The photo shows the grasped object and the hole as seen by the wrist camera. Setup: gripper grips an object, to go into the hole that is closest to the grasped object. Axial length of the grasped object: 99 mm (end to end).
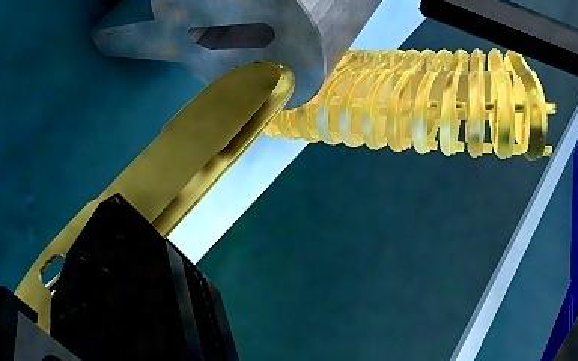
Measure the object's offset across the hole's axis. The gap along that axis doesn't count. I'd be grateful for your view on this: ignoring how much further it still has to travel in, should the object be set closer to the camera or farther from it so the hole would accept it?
farther
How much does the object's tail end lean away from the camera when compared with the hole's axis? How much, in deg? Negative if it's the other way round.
10.6
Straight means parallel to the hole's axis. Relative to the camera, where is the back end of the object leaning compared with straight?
Away from the camera
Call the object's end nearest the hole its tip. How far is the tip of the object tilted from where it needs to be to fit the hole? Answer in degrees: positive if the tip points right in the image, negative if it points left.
+4.2°
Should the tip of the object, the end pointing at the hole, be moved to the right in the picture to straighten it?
No
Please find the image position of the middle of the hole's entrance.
(230, 37)
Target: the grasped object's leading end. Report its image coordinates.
(274, 65)
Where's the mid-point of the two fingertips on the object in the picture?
(123, 214)
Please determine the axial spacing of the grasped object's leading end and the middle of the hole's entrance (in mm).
2.8 mm
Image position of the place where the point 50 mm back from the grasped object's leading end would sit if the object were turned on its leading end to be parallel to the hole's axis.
(175, 192)
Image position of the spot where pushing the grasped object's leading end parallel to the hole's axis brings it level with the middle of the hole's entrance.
(279, 59)
